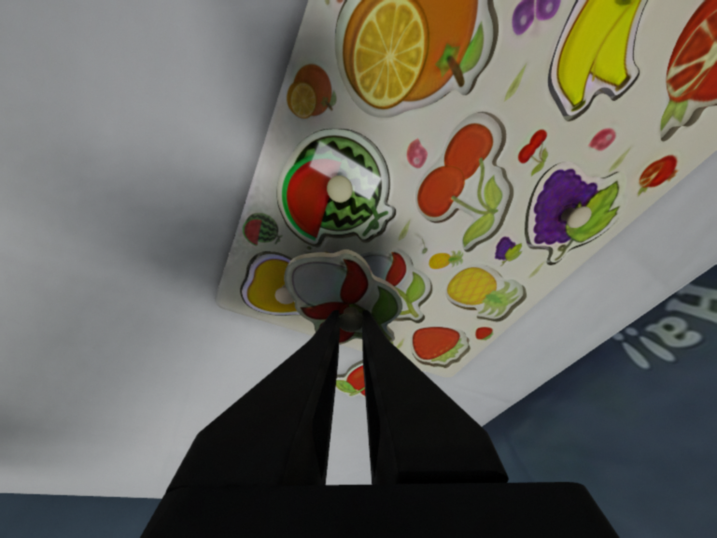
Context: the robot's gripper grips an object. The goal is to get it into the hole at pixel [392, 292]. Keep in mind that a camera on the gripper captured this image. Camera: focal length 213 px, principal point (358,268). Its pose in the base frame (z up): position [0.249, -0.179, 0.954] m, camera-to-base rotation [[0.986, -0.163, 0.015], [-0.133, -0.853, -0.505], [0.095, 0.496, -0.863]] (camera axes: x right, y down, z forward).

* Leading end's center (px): (349,302)
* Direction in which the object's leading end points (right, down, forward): [-0.01, -0.57, 0.82]
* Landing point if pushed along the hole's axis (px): (346,274)
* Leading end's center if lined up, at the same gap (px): (403,321)
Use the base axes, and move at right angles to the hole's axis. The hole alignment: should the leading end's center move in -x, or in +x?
+x
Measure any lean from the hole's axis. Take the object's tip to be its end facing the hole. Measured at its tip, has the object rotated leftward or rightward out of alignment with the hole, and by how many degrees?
Rightward, 6°
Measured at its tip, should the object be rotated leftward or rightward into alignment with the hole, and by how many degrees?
Leftward, 6°
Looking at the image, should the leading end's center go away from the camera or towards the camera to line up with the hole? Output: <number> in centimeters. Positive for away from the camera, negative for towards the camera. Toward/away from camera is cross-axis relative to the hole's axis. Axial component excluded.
2.40
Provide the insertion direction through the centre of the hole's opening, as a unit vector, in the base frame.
[0.00, 0.00, -1.00]
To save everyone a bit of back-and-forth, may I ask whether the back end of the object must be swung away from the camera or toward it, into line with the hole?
Toward
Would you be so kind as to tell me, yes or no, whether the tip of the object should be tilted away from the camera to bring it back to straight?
Yes
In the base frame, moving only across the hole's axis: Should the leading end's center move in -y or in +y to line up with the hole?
-y
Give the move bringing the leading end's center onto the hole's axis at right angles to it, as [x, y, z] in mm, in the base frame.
[30.1, -21.1, 0.0]
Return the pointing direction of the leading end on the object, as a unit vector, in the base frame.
[0.09, 0.08, -0.99]
